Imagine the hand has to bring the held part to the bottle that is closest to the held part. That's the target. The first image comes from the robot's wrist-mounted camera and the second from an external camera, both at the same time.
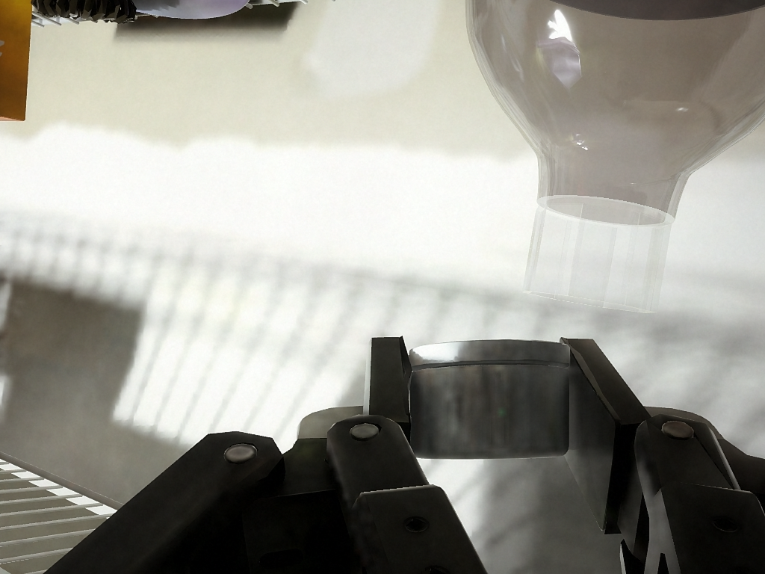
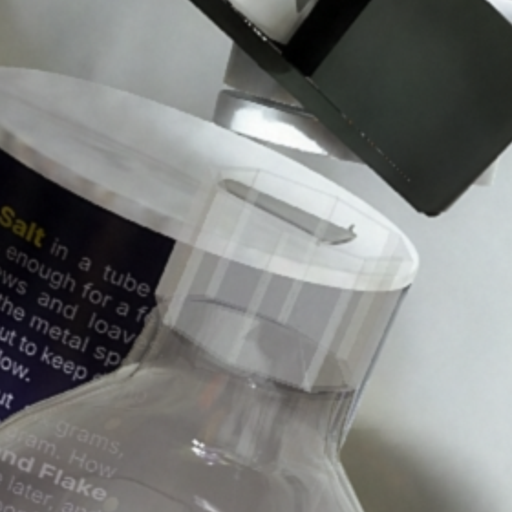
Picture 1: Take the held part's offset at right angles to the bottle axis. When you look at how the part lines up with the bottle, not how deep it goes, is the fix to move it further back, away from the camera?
Yes
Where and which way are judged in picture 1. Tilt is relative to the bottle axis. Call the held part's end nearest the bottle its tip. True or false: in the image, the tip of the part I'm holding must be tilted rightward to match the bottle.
True
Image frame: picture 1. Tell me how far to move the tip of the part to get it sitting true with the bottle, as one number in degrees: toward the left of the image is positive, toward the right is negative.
-13°
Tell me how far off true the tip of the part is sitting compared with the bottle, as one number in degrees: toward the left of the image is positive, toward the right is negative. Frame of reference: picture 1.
13°
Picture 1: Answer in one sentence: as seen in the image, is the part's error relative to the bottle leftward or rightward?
Its error is leftward.
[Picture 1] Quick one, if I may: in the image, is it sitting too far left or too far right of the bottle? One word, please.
left
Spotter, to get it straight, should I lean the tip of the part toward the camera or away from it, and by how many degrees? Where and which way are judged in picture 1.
Toward the camera, 7°
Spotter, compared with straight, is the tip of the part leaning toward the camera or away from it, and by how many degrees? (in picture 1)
Away from the camera, 7°
